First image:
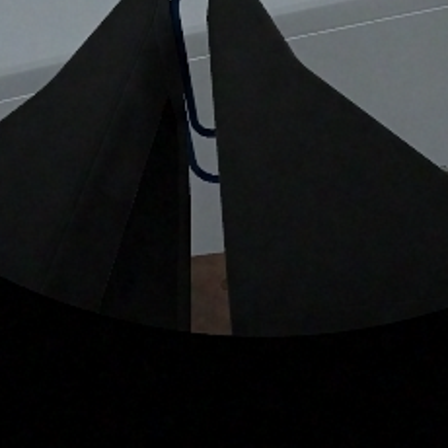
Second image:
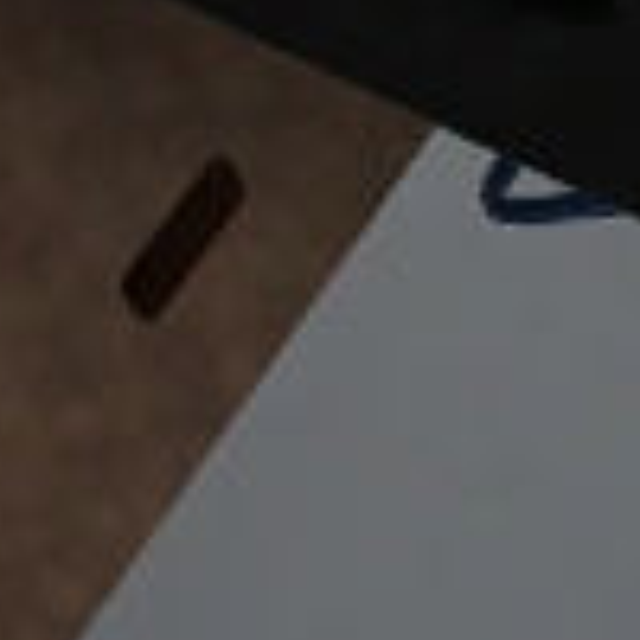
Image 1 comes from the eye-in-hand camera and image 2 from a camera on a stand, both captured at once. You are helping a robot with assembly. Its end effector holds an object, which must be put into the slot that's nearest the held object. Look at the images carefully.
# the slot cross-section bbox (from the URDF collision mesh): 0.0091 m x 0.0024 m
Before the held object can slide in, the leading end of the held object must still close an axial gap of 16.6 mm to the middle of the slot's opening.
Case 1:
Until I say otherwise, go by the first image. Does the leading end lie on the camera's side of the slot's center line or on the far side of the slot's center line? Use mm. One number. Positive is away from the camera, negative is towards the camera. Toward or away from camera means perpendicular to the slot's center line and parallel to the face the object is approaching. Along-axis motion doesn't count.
0.5
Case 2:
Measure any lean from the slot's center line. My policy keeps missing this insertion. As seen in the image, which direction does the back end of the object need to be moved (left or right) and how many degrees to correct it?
Left, 5.5 degrees
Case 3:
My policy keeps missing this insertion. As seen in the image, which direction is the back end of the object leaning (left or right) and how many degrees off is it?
Right, 5.5 degrees
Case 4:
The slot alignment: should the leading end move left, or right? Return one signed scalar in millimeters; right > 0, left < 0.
0.4
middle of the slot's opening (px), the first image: [253, 280]
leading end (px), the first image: [221, 182]
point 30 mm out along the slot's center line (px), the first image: [199, 95]
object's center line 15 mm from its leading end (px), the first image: [204, 81]
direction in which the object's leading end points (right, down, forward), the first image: [0.11, 0.81, 0.58]
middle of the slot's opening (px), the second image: [184, 237]
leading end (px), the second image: [497, 165]
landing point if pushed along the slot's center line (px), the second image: [194, 235]
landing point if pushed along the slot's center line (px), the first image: [249, 279]
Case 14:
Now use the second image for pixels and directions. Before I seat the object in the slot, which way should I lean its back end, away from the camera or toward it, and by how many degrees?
Away from the camera, by 4.4 degrees.
